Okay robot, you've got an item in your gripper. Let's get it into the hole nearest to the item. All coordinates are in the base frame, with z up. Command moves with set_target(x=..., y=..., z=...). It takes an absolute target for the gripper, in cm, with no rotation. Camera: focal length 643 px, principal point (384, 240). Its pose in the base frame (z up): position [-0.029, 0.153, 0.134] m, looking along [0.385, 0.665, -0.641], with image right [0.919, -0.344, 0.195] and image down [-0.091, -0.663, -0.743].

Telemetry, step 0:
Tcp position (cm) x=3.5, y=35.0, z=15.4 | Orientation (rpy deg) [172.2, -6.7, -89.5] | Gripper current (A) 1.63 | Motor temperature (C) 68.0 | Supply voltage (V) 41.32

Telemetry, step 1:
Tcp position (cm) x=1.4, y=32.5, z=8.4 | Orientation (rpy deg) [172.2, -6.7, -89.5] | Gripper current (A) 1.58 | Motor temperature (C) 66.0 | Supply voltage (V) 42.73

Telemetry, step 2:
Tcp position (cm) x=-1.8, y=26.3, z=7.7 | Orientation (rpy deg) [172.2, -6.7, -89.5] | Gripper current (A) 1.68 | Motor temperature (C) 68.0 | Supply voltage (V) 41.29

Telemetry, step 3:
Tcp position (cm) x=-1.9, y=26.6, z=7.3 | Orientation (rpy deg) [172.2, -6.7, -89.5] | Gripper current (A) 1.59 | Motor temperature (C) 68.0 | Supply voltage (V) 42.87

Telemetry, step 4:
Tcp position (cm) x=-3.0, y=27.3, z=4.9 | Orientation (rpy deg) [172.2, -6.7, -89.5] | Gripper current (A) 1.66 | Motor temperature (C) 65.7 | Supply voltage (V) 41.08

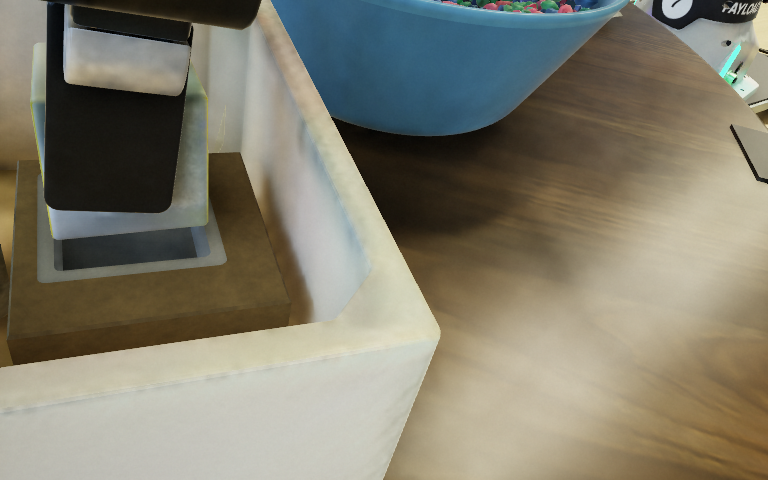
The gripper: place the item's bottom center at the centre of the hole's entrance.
set_target(x=-3.0, y=27.3, z=4.4)
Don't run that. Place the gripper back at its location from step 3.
set_target(x=-1.9, y=26.6, z=7.3)
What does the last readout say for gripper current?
1.66 A
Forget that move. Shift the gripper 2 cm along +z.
set_target(x=-3.0, y=27.3, z=6.9)
